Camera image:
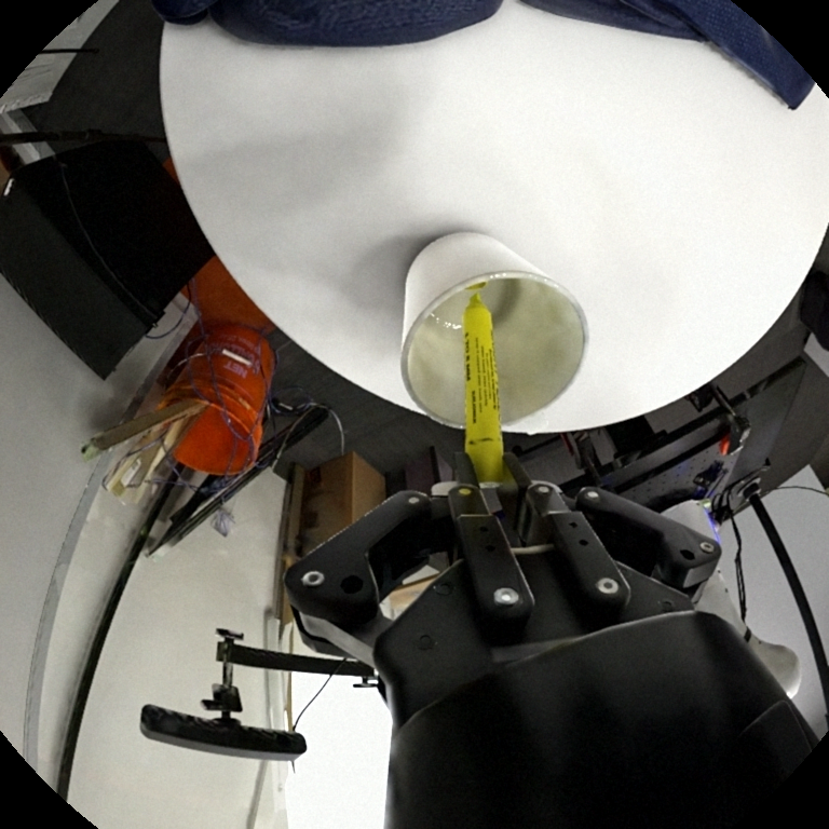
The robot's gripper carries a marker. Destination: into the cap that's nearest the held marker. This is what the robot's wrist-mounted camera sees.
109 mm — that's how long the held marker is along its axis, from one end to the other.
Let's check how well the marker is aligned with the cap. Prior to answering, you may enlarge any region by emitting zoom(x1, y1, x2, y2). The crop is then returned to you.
zoom(420, 230, 530, 340)
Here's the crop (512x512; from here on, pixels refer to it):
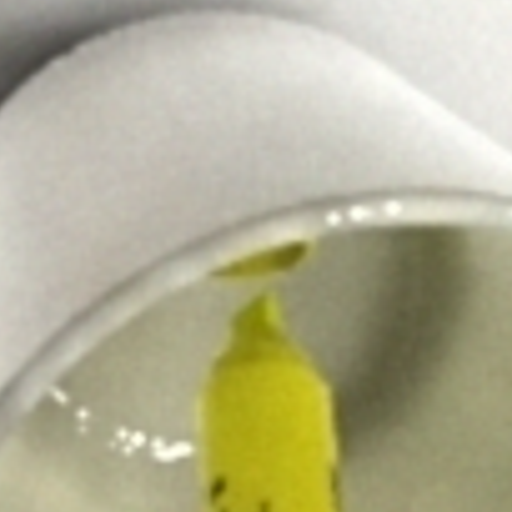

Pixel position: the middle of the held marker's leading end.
(257, 294)

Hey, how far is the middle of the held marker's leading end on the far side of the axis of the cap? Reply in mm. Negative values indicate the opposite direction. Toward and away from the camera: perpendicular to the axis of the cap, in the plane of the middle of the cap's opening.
2.2

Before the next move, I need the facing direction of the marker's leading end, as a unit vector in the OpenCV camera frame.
[0.02, -0.95, 0.32]

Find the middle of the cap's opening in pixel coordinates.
(251, 253)

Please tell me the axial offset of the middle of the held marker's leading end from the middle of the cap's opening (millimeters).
4.9 mm

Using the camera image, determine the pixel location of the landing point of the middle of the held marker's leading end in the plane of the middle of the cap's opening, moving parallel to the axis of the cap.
(251, 260)

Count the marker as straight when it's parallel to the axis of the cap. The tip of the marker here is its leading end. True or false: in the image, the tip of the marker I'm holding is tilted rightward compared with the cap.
True

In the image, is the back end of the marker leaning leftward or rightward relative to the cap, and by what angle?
Leftward, 4°

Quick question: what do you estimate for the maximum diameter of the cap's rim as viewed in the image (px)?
117 px

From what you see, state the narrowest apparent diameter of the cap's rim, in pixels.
49 px

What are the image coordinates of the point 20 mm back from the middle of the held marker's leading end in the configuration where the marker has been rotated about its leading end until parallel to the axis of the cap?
(283, 442)

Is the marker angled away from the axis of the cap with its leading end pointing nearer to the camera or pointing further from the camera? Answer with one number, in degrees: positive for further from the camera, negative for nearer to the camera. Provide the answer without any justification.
14

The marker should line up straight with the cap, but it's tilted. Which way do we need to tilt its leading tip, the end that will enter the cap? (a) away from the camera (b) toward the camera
b

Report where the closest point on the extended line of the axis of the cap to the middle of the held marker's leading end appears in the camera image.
(257, 287)

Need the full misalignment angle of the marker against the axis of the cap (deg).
15°
